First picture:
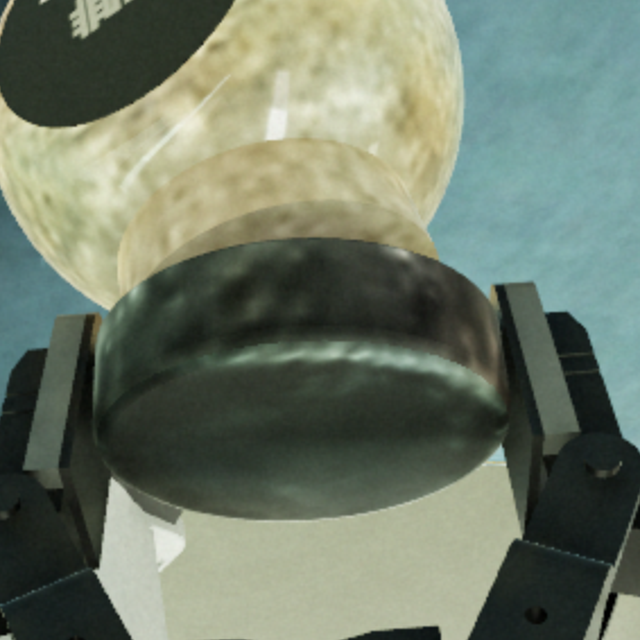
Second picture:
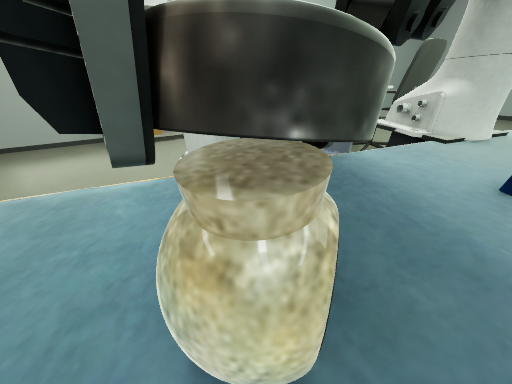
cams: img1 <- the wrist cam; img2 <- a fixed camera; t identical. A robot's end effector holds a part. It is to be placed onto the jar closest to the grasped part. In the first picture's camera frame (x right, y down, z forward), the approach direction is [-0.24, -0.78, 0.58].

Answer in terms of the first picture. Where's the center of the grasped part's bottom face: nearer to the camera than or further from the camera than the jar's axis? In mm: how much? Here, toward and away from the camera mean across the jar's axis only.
2.1 mm nearer
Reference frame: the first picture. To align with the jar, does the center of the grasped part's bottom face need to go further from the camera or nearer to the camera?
Further
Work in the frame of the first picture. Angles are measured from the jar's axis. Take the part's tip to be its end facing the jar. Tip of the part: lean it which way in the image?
Left
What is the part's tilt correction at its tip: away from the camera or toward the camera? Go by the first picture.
The tip needs 3° away from the camera.
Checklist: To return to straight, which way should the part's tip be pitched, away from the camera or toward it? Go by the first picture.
The tip should be pitched 3° away from the camera.
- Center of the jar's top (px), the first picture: (285, 312)
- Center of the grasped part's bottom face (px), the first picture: (298, 353)
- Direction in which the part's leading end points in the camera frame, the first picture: [-0.06, -0.85, 0.53]
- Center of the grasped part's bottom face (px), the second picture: (255, 129)
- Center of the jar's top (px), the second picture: (252, 157)
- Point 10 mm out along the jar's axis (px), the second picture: (251, 128)
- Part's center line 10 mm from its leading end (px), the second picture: (257, 94)
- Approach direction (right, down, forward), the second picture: [0.04, 0.84, 0.54]
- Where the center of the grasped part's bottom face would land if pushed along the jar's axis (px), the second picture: (256, 158)
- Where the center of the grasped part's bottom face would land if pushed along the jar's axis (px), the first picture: (284, 305)
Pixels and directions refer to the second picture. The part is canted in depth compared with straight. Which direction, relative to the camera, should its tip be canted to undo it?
Away from the camera
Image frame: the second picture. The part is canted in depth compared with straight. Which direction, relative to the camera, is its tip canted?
Toward the camera
